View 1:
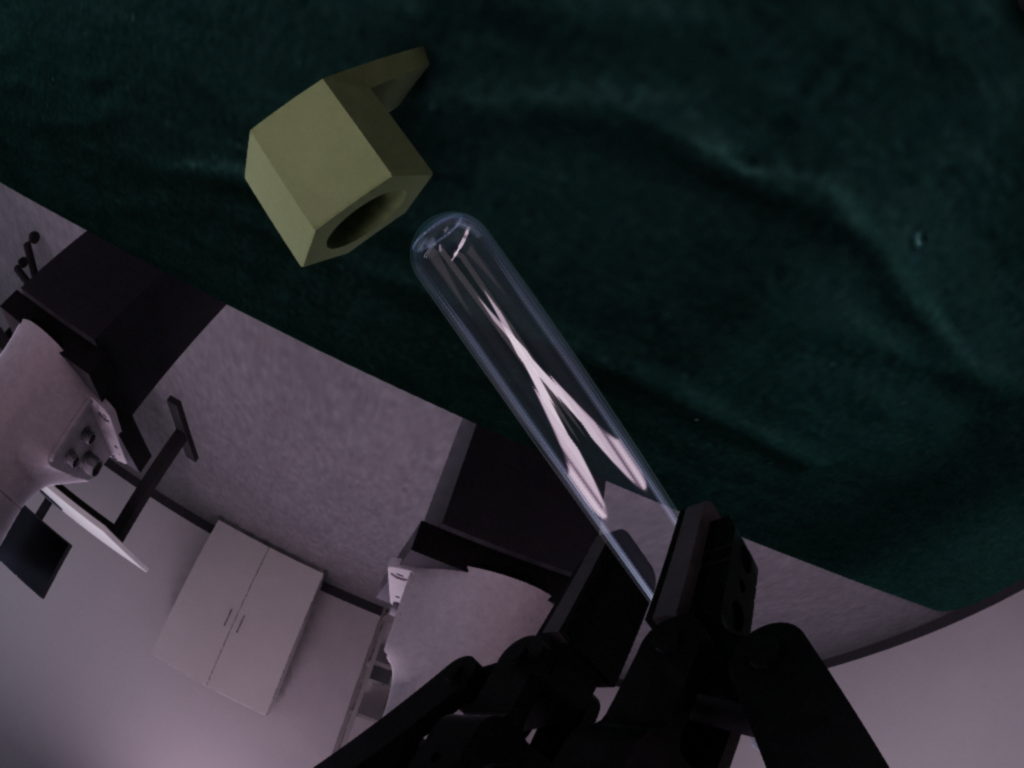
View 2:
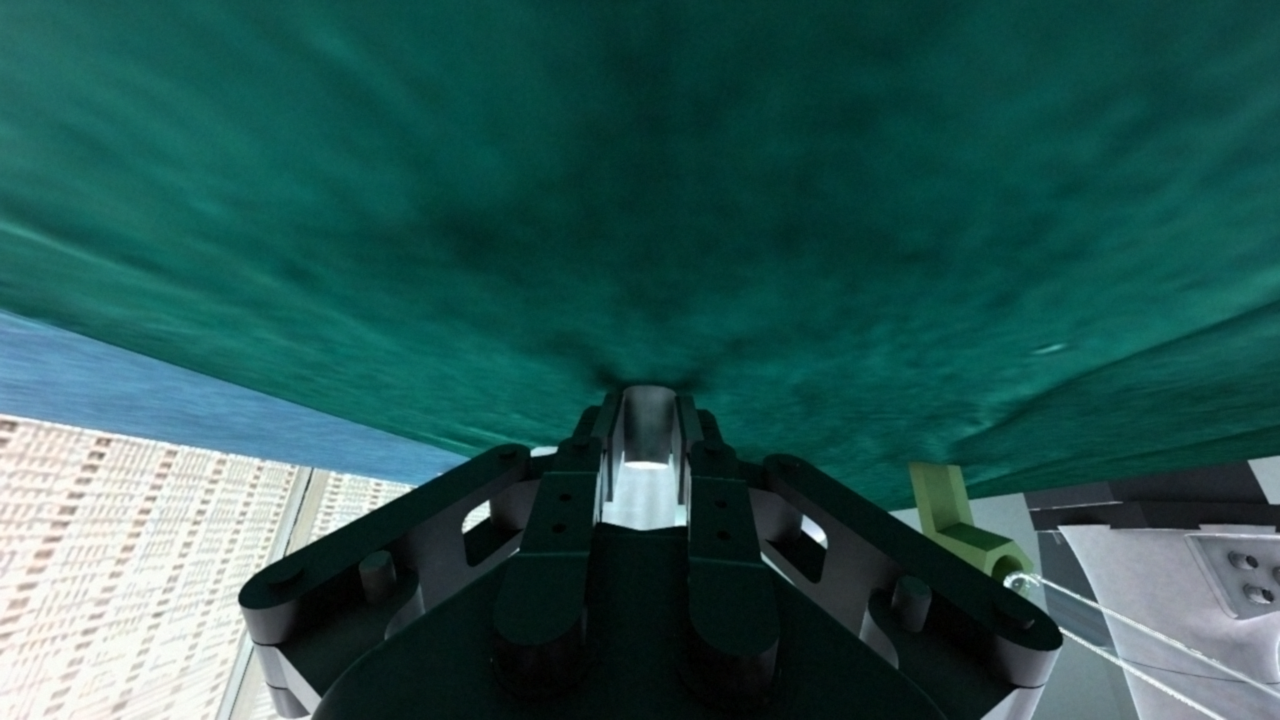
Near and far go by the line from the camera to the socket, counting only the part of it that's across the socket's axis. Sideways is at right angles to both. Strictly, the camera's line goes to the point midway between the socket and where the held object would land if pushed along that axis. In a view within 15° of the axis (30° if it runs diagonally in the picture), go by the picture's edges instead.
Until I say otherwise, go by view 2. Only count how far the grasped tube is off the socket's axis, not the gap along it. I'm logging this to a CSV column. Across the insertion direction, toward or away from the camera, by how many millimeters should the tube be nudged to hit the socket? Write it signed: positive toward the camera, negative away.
-13
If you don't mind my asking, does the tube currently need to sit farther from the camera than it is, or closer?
farther
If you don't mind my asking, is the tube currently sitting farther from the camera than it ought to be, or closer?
closer
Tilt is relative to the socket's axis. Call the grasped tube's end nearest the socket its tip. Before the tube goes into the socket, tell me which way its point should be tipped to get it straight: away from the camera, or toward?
Toward
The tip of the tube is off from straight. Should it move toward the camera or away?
toward
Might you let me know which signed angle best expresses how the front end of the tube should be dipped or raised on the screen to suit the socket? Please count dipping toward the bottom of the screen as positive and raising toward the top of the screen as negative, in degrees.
+5°
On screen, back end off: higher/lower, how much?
Lower, 5°
